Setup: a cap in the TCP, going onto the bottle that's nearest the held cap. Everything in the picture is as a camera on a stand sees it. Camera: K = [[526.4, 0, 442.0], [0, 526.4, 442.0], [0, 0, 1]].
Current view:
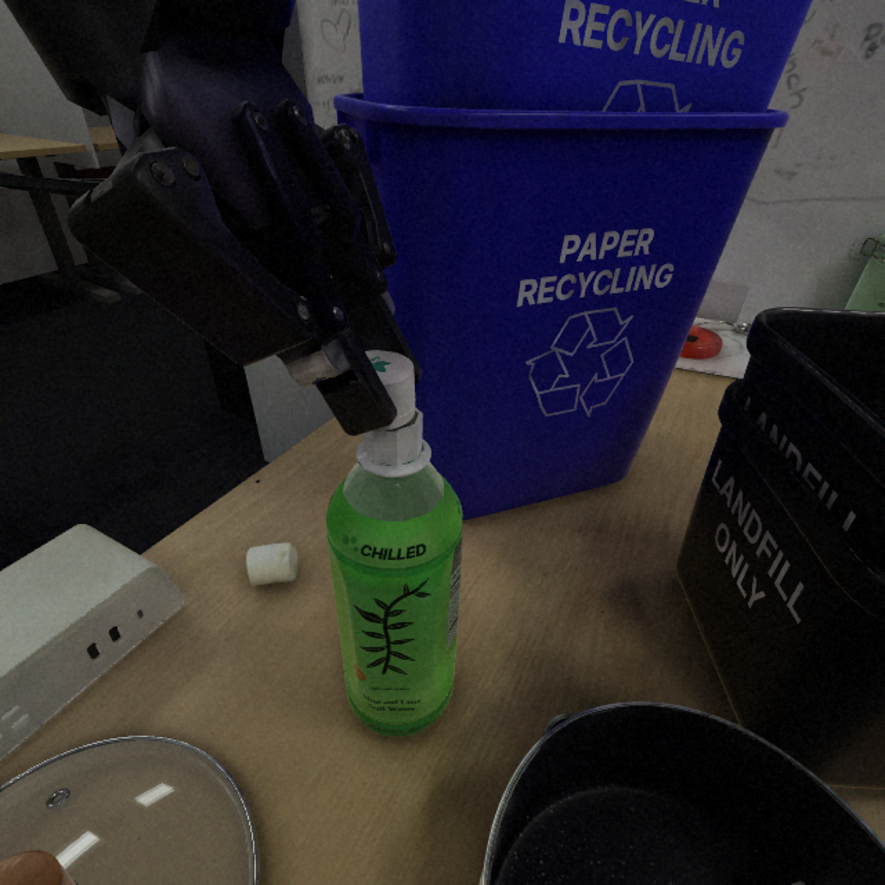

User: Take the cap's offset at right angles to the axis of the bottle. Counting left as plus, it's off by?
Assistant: 5.7 mm
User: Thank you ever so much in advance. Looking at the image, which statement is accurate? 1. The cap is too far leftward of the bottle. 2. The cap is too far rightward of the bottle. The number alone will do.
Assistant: 1
